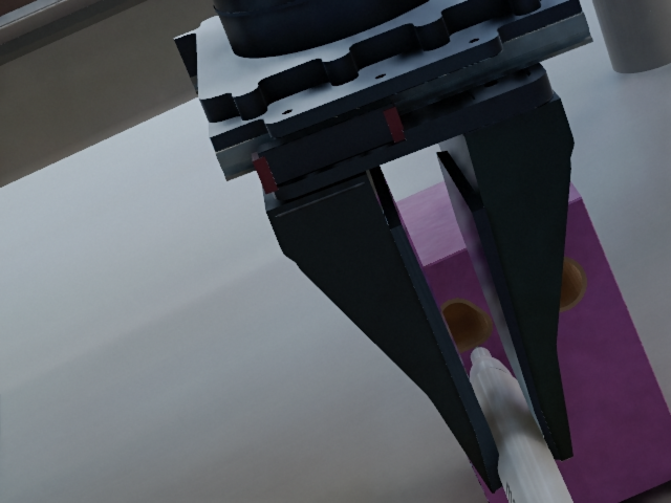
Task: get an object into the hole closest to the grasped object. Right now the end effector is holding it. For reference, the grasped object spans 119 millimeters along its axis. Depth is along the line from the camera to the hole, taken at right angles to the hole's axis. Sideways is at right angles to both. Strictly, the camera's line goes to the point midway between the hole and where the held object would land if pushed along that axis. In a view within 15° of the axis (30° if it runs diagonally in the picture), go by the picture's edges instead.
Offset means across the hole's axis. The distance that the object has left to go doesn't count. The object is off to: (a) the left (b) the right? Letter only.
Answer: b
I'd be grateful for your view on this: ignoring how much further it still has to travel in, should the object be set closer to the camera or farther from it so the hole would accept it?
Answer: closer
